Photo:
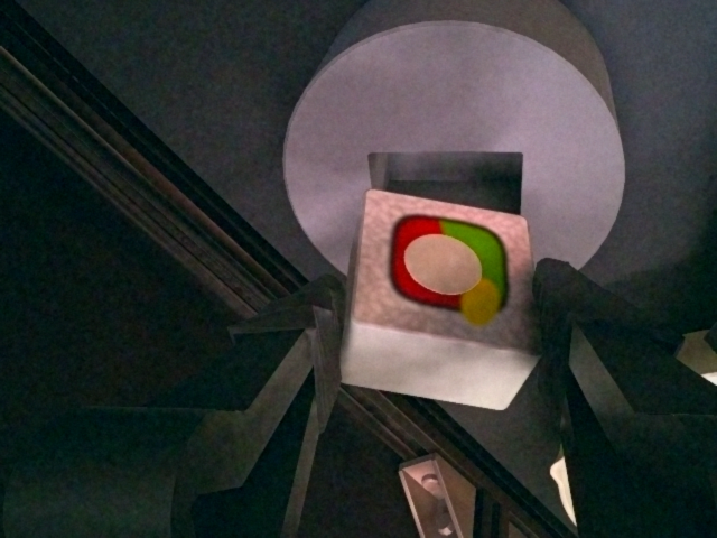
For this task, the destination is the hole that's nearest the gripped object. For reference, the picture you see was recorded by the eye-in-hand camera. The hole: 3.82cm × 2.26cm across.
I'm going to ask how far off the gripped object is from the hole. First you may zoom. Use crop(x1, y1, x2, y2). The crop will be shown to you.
crop(220, 40, 570, 390)
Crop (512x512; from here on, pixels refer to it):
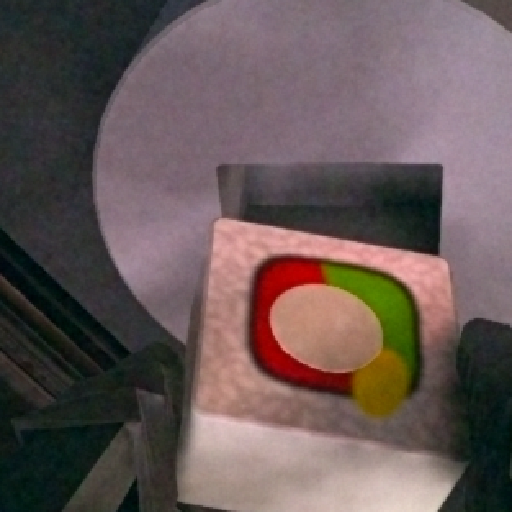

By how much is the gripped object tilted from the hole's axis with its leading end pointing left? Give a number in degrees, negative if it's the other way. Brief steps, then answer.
Leading end at x=315, y=281
30 mm back along its center line: x=311, y=438
If it were straight, that would be at x=290, y=414
The difference has a component of 25.1 px right
At about 7.4 px/mm, that's 25.1 / 7.4 = 3.4 mm
Its tail end leans asin(3.4 / 30) = 7° that way, so its leading end points left
So: +7

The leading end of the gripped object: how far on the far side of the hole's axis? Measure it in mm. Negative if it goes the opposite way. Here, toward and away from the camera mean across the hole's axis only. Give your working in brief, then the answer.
Leading end at x=315, y=281, hole at x=328, y=219
Gap along the axis ≈ 21.1 mm
Pushed straight in, it lands at x=329, y=208
Its miss has a component of 11.3 px to the near side
Scale that way ≈ 4.85 px/mm
Offset = 11.3 / 4.85 = 2.3 mm
So: -2.3

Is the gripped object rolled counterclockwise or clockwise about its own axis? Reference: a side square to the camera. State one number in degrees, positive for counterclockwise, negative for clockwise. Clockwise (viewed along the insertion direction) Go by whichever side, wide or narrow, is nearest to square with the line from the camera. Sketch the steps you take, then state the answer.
Across its leading end, its midline runs from x=201, y=260 to x=428, y=301
Square to the camera, that would run from x=200, y=278 to x=434, y=283
So it's rolled about 13° clockwise
So: -13

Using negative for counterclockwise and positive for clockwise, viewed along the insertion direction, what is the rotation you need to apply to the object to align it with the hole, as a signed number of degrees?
-17°

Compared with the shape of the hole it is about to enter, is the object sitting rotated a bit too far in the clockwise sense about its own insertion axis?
Yes

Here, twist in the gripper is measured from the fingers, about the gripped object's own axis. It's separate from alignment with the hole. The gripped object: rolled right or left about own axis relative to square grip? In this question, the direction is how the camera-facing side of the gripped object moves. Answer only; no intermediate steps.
right

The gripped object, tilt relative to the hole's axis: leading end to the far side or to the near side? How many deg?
8° to the near side

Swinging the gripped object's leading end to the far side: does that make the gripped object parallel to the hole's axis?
yes
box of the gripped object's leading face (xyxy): [192, 212, 451, 342]
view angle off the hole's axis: 34°
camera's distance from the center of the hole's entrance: 17.3 cm
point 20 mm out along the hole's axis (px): x=315, y=288
